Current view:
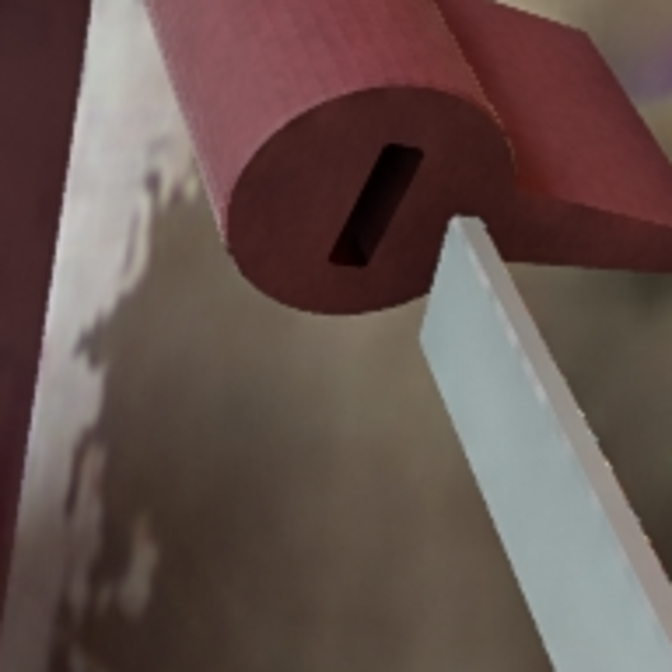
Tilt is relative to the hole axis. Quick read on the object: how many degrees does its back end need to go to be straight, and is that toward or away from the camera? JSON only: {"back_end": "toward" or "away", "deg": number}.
{"back_end": "away", "deg": 11}

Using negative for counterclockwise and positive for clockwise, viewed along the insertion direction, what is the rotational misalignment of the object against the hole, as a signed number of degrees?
-9°

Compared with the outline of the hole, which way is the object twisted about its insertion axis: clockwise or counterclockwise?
It's twisted counterclockwise.

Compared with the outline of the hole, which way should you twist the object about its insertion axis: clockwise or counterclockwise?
Twist it clockwise.

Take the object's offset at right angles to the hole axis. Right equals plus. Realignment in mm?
-3 mm
